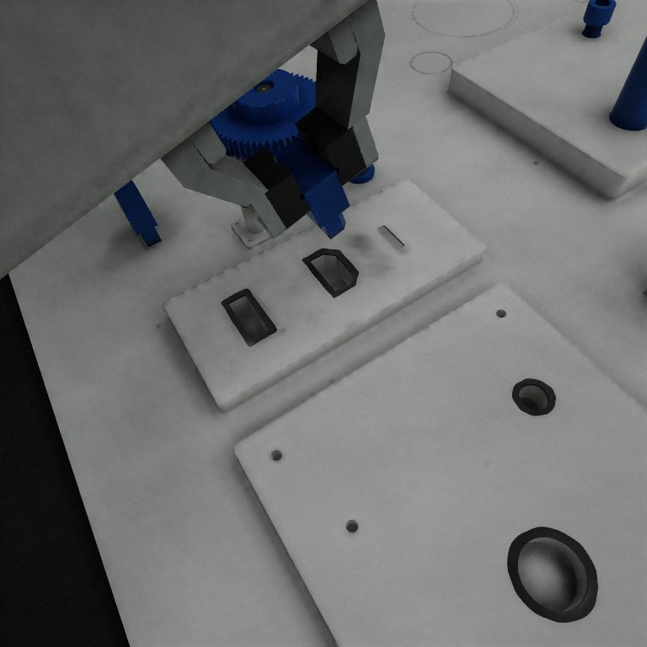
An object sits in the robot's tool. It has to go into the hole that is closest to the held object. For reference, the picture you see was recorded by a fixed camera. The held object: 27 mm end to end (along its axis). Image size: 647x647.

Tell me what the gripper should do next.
Swing the object's top 13 degrees right and 6 degrees away from the camera, pivoting on its bottom. Shift the object 4 mm toward the camera. Then slide it straight in.
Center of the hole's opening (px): [332, 269]
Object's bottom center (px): [326, 218]
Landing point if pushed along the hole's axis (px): [331, 261]
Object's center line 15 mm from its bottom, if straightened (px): [323, 184]
